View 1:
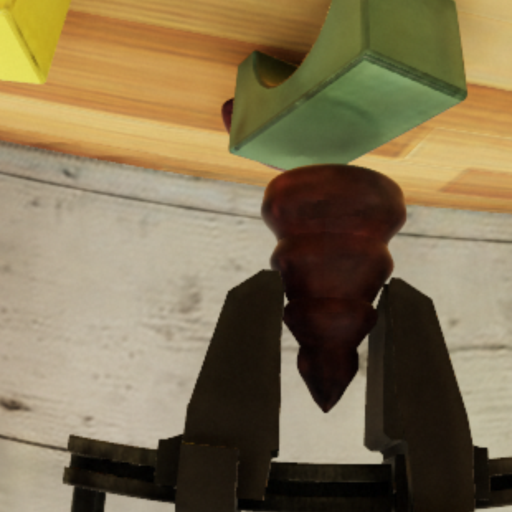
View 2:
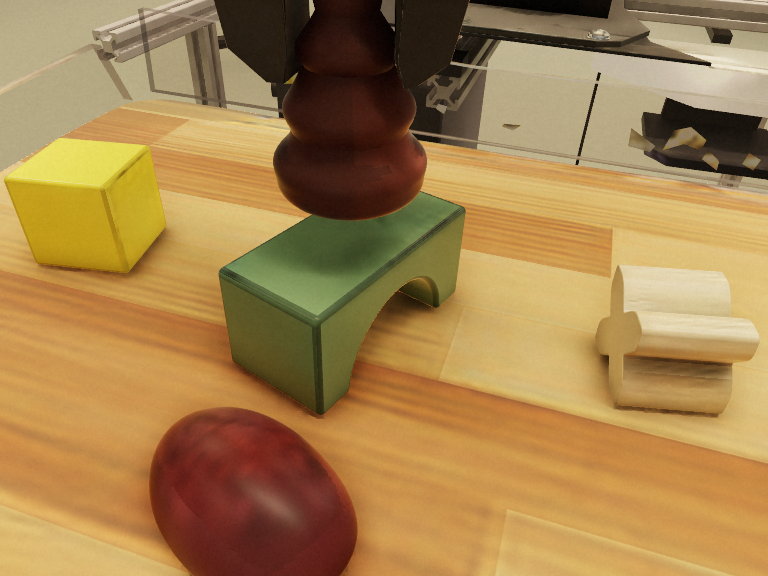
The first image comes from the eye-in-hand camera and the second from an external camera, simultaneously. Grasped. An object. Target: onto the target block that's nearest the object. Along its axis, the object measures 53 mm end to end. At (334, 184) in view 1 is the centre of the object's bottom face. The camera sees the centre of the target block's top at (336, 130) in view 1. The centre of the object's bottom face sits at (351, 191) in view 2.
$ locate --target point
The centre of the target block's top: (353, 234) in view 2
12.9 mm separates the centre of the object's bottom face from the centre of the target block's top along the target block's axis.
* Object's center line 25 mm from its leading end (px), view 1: (330, 288)
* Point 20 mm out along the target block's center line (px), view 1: (335, 209)
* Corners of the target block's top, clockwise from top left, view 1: (225, 154), (364, 54), (471, 99), (318, 181)
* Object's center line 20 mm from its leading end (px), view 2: (349, 104)
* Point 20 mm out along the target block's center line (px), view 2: (352, 157)
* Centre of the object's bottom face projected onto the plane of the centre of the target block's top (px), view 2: (351, 239)
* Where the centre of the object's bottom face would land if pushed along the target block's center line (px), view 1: (335, 134)
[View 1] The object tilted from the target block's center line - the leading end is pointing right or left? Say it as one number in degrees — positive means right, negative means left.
1
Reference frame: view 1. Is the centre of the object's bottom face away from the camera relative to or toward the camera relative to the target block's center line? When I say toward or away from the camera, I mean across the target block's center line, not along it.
Away
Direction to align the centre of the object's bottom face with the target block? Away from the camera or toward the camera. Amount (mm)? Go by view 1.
Toward, 2.2 mm
